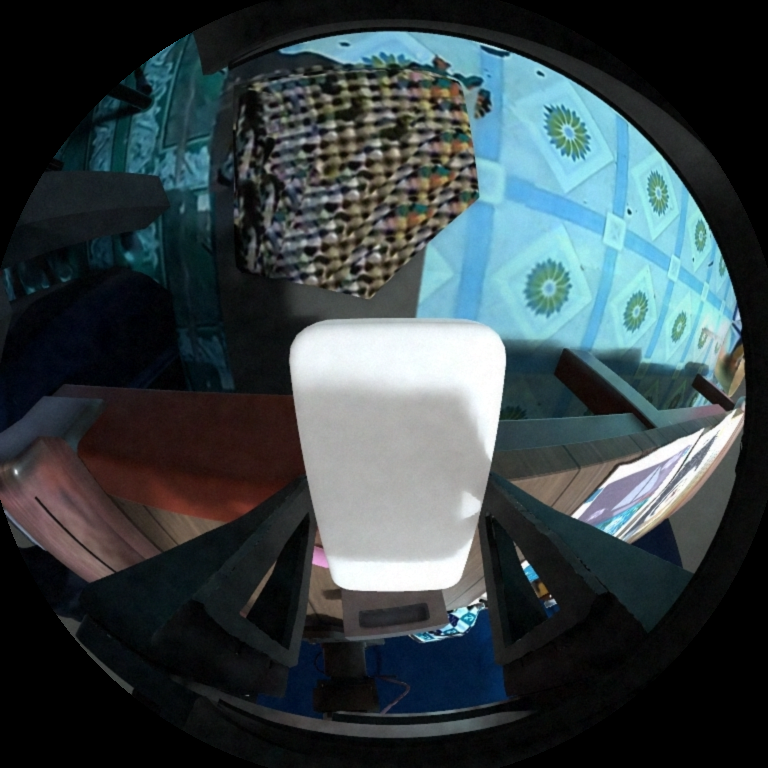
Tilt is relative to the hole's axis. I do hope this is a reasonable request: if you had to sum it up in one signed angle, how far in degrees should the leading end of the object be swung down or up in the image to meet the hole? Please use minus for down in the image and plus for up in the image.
+13°
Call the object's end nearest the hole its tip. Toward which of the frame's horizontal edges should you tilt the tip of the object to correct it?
Toward the top edge
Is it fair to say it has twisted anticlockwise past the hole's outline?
No
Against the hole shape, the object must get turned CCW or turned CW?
CCW
